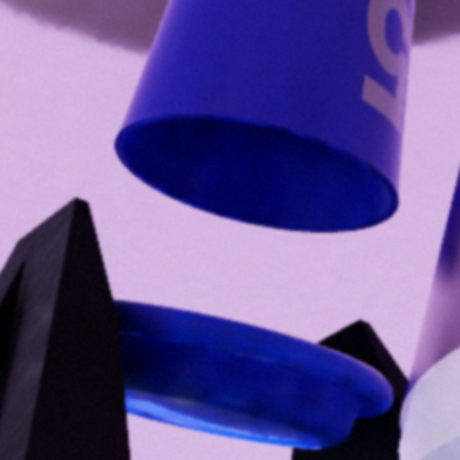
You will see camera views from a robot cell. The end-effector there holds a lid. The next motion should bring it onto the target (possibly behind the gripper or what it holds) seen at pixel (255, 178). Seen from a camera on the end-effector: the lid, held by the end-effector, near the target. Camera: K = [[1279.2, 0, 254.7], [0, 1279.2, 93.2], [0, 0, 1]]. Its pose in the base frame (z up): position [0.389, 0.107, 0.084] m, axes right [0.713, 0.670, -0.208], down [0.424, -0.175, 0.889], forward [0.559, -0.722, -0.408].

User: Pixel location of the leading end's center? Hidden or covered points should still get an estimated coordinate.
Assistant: [212, 346]
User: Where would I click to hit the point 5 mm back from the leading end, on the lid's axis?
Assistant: [201, 395]
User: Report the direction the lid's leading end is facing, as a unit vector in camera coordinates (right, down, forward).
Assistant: [0.21, -0.92, 0.35]
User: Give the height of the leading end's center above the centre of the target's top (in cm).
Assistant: 1.78
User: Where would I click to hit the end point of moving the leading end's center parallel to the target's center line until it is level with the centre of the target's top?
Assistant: [248, 188]
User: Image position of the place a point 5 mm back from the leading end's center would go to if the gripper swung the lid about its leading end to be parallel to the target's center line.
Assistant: [201, 394]
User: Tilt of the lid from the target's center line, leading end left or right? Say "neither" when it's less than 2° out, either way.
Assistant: neither
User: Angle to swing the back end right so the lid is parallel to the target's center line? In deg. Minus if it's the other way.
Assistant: 0
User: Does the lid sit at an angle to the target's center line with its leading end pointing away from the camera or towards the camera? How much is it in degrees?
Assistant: 4° towards
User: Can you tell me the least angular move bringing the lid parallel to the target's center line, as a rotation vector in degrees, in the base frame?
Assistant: [-3, -3, 0]
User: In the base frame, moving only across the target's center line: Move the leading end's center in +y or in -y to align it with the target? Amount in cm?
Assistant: 0.30 cm +y
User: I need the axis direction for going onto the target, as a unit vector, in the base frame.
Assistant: [0.00, 0.00, -1.00]
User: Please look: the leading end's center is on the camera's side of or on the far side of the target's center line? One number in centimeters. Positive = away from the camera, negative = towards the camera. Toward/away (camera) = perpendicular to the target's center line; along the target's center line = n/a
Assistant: 0.35
